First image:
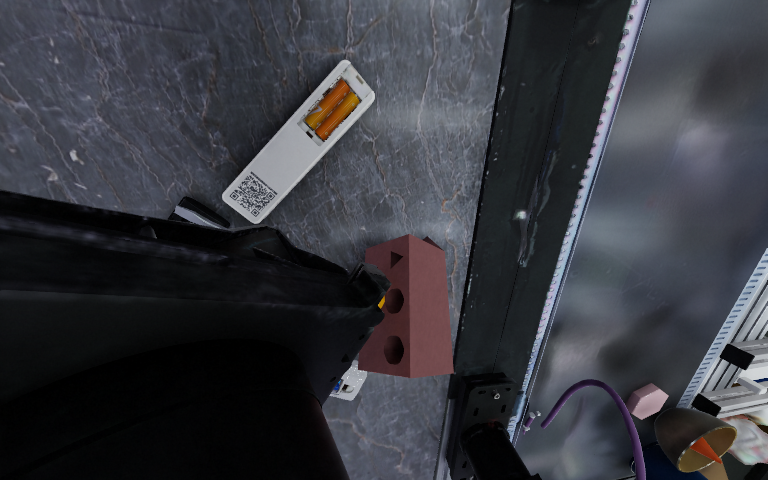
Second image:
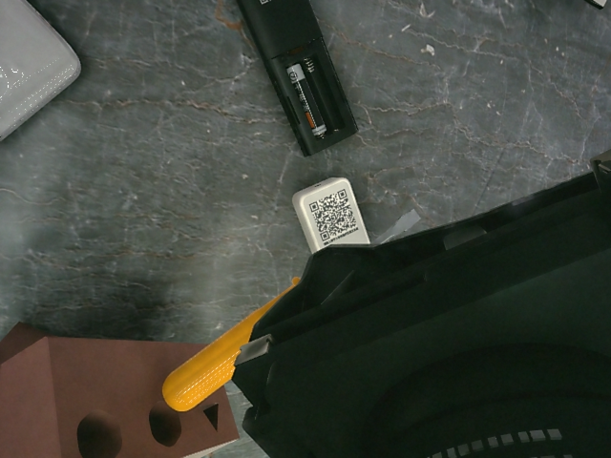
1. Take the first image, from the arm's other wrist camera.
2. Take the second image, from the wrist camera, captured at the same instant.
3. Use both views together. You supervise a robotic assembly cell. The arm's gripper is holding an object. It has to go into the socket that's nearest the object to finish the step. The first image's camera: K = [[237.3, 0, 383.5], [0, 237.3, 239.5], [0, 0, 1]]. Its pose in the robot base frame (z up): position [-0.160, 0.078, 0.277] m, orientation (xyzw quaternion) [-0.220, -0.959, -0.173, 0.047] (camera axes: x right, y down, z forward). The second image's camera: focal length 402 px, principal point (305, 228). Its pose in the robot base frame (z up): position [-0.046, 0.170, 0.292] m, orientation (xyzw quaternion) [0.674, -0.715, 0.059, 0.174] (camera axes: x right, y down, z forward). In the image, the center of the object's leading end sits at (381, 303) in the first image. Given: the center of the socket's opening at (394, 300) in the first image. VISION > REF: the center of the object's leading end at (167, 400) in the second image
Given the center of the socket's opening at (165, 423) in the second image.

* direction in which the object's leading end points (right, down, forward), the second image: [-0.80, 0.58, -0.13]
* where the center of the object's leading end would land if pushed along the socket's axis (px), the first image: (386, 303)
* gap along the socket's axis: 4.9 mm
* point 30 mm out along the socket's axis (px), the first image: (362, 294)
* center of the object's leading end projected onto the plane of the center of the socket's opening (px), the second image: (158, 405)

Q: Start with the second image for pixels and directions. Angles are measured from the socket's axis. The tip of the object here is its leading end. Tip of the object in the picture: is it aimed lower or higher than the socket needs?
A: lower

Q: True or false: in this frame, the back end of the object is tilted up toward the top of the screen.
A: True

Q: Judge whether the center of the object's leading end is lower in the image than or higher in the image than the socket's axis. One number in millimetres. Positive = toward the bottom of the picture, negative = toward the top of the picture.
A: -7.6
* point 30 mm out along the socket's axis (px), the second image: (224, 392)
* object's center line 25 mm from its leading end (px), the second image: (218, 362)

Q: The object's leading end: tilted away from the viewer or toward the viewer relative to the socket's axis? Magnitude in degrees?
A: toward, 18°

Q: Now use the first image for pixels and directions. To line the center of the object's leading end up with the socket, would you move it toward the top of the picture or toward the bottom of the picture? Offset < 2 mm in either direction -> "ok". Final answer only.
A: up

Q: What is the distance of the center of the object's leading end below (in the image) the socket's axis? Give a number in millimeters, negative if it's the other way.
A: 3.1
